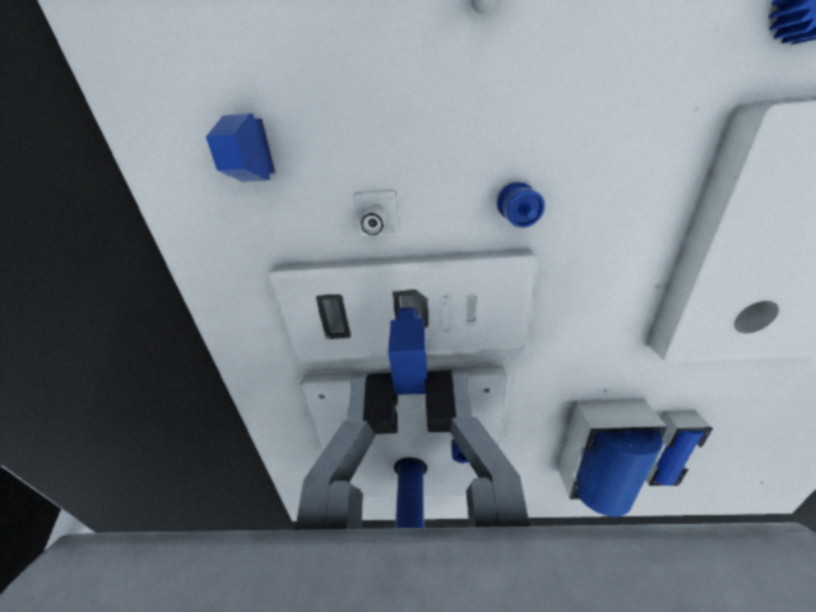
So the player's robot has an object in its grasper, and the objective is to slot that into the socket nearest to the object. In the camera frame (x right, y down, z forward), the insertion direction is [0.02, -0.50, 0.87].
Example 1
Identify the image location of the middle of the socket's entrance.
(411, 313)
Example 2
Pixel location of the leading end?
(409, 324)
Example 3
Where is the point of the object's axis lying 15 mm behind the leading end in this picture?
(409, 349)
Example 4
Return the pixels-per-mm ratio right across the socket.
2.2
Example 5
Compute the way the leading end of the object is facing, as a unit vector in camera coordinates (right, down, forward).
[0.01, -0.58, 0.81]
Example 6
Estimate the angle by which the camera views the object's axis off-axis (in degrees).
39
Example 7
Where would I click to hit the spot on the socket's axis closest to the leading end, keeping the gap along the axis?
(410, 336)
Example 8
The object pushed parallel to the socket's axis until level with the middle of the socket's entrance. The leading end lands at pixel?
(410, 301)
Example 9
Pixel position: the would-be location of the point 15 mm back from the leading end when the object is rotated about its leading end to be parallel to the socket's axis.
(408, 346)
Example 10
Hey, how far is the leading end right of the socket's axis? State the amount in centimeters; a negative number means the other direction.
-0.05
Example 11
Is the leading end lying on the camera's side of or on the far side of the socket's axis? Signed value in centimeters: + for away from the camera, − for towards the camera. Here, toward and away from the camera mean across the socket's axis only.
-0.61
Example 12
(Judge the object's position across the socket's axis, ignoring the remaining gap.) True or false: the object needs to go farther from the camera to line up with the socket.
True
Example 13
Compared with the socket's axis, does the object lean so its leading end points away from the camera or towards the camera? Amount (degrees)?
6° towards
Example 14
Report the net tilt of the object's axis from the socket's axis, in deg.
6
